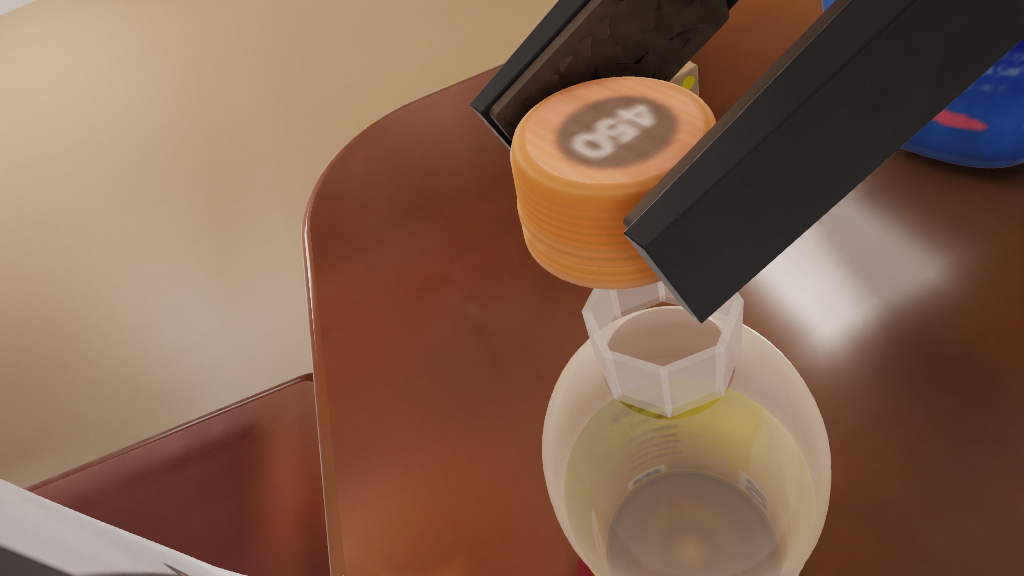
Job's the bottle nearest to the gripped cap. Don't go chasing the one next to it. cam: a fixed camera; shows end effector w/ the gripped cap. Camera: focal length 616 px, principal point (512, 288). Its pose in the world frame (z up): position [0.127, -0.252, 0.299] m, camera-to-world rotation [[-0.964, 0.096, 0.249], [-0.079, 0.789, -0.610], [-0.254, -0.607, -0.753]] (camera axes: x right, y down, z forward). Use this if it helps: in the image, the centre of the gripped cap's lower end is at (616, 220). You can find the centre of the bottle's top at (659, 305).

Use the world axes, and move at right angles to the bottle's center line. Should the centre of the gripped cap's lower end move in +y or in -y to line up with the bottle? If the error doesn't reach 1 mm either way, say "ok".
+y
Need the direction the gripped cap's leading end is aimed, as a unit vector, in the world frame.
[0.08, 0.05, -1.00]
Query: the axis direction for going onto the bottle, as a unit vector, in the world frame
[0.00, 0.00, -1.00]
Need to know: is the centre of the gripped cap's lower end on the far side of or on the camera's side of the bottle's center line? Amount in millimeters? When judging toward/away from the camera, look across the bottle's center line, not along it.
11 mm to the far side
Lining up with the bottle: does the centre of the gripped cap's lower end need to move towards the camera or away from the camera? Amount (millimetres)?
11 mm towards
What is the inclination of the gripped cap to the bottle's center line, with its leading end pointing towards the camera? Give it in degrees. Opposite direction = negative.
2
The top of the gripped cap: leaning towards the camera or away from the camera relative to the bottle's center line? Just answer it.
away
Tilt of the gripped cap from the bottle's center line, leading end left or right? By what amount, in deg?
5° left
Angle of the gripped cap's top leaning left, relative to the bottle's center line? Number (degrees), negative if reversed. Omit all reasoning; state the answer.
-5
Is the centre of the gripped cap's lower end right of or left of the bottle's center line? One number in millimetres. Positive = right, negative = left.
-5
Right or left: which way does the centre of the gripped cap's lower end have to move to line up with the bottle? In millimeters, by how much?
5 mm right
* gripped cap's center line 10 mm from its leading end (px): (613, 174)
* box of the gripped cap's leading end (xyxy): [524, 161, 714, 291]
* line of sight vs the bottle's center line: 36°
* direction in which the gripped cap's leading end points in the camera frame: [0.17, 0.65, 0.74]
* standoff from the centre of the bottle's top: 10 mm
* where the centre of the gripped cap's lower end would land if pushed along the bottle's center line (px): (623, 259)
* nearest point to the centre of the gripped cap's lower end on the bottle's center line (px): (655, 266)
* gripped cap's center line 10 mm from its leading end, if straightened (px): (608, 176)
